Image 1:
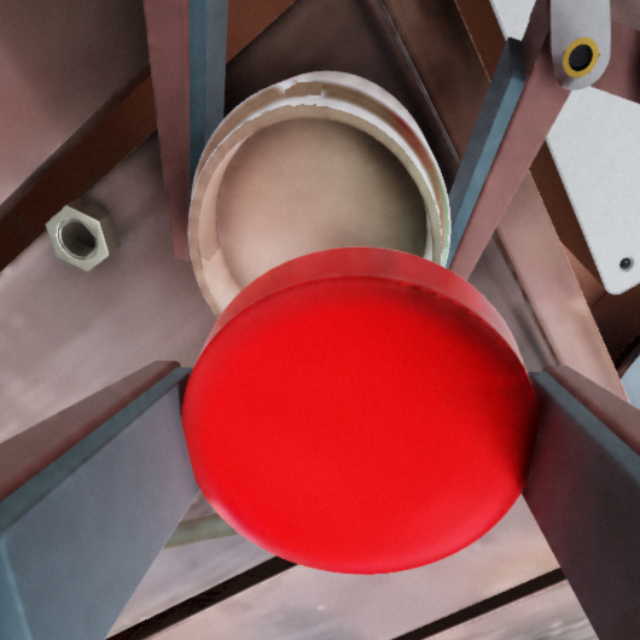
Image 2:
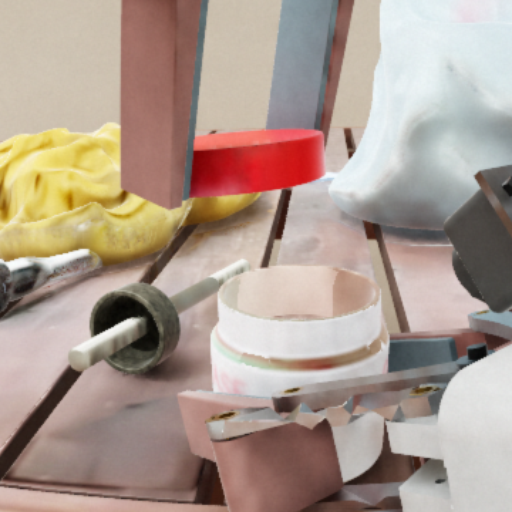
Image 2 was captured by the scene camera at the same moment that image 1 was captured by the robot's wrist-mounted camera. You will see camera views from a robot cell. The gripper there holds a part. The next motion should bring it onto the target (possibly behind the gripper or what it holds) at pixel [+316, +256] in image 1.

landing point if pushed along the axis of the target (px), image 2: x=238, y=287
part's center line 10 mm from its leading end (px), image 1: x=360, y=446
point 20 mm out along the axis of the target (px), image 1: x=307, y=288
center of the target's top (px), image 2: x=299, y=289
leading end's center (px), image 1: x=362, y=413
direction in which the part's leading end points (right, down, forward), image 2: [0.09, 0.96, 0.27]
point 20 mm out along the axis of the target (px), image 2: x=298, y=227
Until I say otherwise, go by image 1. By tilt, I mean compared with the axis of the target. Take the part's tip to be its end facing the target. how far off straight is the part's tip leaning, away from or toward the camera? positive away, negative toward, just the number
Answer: -4°
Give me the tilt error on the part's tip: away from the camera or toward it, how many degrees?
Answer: Toward the camera, 4°
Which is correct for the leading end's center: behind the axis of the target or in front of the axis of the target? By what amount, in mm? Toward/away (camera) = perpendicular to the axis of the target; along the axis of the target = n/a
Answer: behind, 15.0 mm
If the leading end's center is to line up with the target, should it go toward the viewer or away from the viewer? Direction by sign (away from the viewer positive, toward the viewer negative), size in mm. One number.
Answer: -15.0
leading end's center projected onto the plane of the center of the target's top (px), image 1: x=364, y=337
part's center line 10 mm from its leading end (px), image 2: x=230, y=147
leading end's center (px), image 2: x=233, y=180
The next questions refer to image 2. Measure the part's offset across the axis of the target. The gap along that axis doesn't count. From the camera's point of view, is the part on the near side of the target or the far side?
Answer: The far side.
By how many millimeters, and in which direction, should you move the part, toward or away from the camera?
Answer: 2.8 mm toward the camera
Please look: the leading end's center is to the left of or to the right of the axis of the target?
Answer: left
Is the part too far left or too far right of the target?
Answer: left
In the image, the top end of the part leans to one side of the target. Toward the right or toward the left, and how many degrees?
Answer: Toward the left, 3°
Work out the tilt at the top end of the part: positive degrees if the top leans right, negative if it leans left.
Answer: -3°
